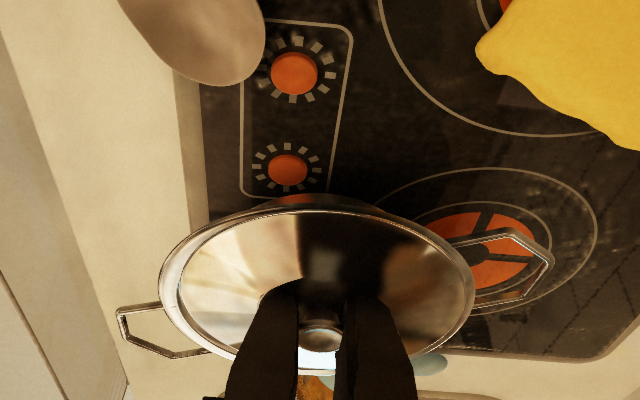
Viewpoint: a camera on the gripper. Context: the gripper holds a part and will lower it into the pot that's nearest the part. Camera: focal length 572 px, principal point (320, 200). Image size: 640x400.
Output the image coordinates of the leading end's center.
(322, 302)

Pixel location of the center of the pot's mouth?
(316, 308)

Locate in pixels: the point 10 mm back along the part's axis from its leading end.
(320, 332)

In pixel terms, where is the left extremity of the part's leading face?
(182, 296)

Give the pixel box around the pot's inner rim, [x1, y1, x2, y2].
[182, 223, 453, 368]

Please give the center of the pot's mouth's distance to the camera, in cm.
19.2 cm

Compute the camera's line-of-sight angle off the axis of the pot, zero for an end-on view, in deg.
59°

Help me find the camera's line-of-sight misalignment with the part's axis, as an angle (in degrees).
58°

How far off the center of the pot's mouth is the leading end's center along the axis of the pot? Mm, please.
9.0 mm

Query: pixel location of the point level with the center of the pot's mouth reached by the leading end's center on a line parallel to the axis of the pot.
(322, 276)

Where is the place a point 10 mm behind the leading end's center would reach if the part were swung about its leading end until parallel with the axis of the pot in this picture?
(321, 332)

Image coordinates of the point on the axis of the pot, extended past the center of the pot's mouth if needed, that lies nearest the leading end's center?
(316, 332)

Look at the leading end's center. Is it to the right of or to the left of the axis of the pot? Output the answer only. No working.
Right

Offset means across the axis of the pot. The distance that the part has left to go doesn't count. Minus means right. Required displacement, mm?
1.6 mm

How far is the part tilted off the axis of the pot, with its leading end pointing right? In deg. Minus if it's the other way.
1

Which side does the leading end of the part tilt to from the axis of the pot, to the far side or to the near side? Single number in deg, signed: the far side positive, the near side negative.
1

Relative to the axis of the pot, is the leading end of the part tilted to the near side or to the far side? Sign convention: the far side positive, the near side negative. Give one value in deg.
1

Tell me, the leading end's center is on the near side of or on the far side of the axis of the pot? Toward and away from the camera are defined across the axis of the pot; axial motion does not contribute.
Near side

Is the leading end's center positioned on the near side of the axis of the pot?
Yes
